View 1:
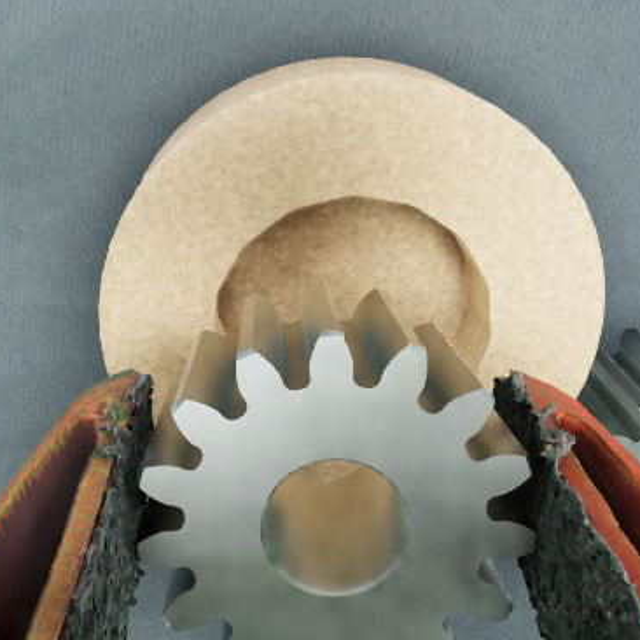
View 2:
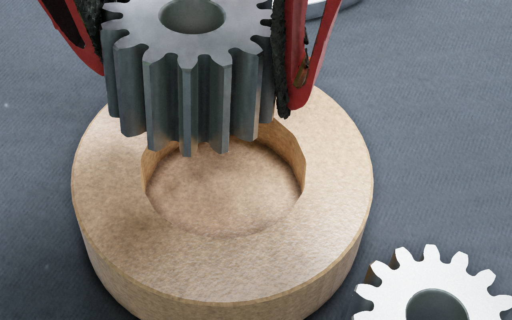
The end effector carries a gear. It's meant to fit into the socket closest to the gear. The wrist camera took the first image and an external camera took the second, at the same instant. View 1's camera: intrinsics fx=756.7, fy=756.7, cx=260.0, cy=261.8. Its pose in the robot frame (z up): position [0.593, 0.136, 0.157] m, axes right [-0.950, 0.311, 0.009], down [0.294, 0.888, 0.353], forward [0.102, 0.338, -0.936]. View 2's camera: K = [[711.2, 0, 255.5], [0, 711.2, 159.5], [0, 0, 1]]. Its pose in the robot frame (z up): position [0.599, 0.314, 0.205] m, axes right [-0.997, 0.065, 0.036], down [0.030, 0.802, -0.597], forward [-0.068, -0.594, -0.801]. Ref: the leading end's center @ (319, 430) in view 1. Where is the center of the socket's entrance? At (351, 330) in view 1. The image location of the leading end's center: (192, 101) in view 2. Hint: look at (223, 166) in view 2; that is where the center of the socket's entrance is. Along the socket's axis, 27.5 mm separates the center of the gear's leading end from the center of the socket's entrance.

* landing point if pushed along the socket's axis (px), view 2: (196, 165)
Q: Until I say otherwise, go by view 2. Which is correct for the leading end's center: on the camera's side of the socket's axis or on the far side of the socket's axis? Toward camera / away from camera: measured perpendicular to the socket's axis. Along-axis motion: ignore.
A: far side
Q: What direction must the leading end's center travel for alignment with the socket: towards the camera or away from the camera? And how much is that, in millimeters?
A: towards, 1 mm
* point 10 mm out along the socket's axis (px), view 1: (359, 358)
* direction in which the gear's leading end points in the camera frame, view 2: [-0.06, 0.73, 0.69]
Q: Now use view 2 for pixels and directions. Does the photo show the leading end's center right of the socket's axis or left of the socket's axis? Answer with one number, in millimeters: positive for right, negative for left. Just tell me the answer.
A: -8
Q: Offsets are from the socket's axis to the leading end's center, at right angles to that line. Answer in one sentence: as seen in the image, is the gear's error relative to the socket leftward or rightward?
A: Its error is leftward.
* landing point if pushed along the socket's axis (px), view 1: (306, 339)
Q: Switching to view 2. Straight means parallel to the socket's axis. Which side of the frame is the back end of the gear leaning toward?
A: Right
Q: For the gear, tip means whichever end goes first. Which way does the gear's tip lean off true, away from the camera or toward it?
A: Toward
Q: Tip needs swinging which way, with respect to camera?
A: Away from the camera.
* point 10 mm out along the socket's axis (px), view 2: (223, 145)
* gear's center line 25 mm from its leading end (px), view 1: (335, 527)
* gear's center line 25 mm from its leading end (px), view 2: (192, 16)
